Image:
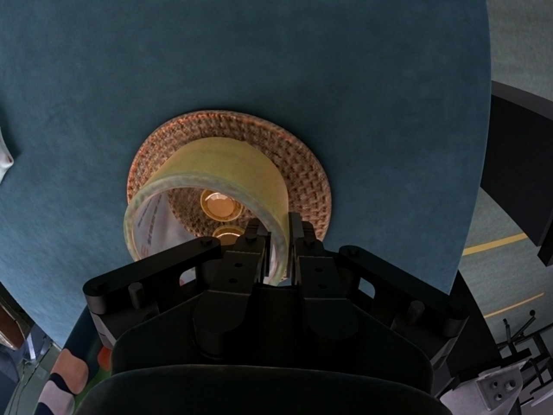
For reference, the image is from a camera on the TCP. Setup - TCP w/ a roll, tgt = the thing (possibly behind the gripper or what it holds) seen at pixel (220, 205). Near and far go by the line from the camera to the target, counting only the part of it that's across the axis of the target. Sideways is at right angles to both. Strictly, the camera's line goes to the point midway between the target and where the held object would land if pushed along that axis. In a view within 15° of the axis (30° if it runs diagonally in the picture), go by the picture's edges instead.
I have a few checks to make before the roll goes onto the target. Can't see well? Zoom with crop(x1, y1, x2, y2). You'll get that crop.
crop(160, 120, 350, 310)
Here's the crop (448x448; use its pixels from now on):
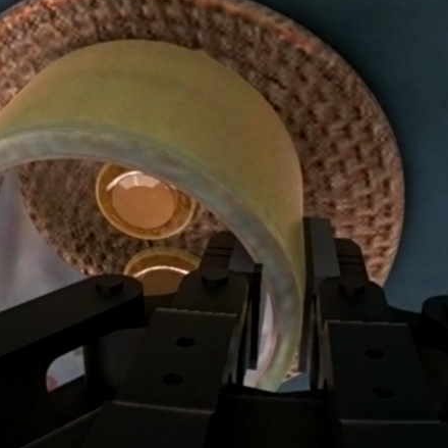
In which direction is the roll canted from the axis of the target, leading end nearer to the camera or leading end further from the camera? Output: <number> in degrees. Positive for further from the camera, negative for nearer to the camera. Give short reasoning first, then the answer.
If it were straight, the roll would be seen about 34° from end-on
It's seen about 34° from end-on
Its tail end leans 34 - 34 = 0°
Final answer: 0
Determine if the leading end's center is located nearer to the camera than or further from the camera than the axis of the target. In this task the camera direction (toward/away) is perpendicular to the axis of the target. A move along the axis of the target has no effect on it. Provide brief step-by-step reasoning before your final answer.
Leading end at (144, 191), target at (142, 202)
Gap along the axis ≈ 1.7 mm
Pushed straight on, it lands at (145, 188)
Its miss has a component of 14.1 px nearer to the camera
Scale that way ≈ 2.88 px/mm
Offset = 14.1 / 2.88 = 4.9 mm
Final answer: nearer
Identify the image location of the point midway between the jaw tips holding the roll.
(284, 264)
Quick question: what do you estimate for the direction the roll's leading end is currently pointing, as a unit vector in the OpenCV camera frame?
[0.04, -0.53, 0.85]
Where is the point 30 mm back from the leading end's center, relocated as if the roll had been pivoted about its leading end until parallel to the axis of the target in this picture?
(118, 255)
